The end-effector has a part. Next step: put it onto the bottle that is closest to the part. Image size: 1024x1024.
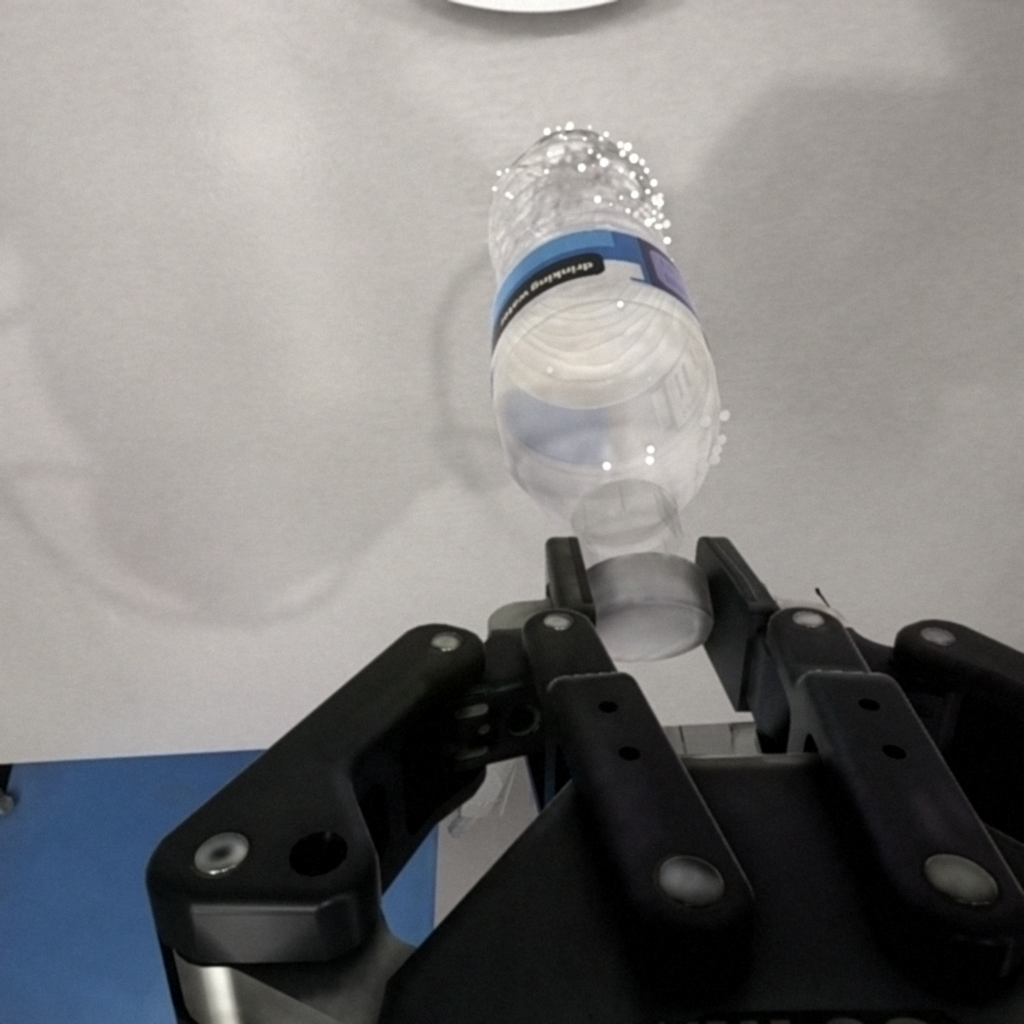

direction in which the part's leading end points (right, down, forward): [-0.02, -0.81, 0.58]
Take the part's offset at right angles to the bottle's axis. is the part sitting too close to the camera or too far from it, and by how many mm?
too far from the camera, 4.5 mm
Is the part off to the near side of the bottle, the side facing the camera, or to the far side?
far
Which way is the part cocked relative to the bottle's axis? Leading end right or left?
right
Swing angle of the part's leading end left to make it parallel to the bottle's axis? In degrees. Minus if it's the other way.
+2
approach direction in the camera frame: [-0.02, -0.69, 0.73]
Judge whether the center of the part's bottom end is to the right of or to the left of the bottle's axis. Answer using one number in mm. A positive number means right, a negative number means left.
+0.4
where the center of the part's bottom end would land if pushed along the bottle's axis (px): (633, 560)
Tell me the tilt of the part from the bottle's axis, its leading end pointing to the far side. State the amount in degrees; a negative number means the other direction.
-11
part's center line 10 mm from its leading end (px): (643, 627)
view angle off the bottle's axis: 47°
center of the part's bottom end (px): (638, 586)
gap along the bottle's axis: 7.8 mm
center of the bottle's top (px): (629, 547)
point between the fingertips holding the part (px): (634, 576)
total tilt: 11°
